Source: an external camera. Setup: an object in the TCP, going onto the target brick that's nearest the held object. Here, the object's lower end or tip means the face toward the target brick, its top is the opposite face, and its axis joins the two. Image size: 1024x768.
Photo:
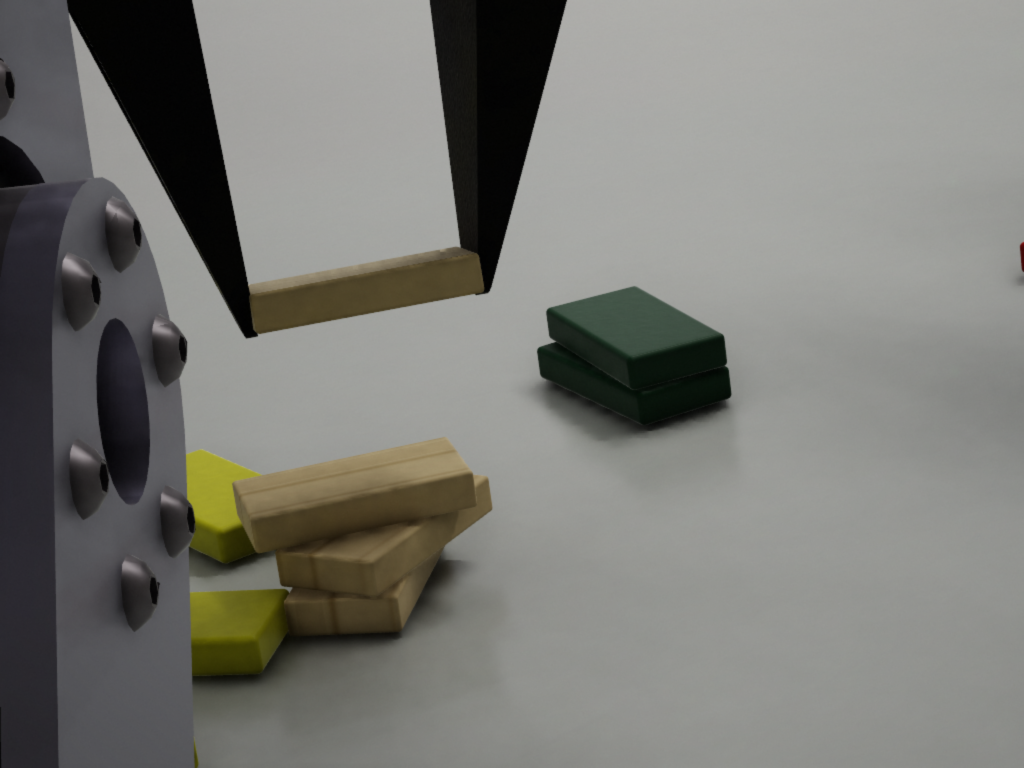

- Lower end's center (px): (363, 308)

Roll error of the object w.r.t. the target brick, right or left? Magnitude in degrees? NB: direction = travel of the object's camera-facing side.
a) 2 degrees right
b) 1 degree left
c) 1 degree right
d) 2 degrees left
d

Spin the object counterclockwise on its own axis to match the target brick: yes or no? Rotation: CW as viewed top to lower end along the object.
Yes
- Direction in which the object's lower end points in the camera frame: [0.16, 0.98, 0.13]
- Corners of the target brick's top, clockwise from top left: (229, 480), (447, 434), (474, 471), (249, 519)
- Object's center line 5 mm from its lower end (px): (358, 280)

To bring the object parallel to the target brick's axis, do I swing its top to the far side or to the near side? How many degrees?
12 degrees to the near side

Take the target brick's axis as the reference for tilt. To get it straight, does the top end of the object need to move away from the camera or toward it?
Toward
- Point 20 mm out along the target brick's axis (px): (334, 369)

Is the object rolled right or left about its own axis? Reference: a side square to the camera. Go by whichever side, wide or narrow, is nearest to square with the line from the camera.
Right
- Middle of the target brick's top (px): (350, 475)

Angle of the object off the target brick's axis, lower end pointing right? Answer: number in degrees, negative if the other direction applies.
1

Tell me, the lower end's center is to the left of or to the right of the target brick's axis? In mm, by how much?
7 mm right

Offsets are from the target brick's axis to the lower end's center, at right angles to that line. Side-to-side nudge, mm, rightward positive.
-7 mm
